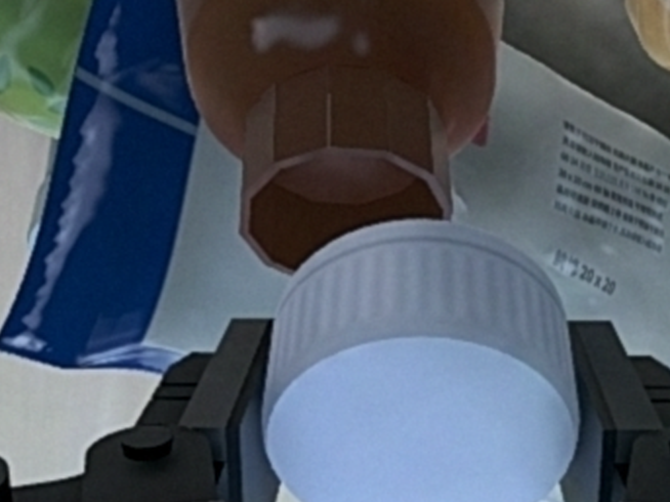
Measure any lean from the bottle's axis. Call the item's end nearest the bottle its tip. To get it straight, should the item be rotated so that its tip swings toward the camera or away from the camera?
Toward the camera
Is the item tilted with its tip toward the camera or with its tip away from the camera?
It's tilted 11° with its tip away from the camera.
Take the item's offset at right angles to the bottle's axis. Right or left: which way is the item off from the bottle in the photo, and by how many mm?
Right, 10.1 mm
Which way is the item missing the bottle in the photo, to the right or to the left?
It's missing it to the right.
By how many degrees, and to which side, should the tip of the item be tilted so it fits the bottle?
3° to the left
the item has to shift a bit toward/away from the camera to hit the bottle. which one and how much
away, 9.0 mm
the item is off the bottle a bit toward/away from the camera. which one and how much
toward, 9.0 mm
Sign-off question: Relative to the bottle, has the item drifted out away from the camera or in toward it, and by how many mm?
In toward the camera, 9.0 mm
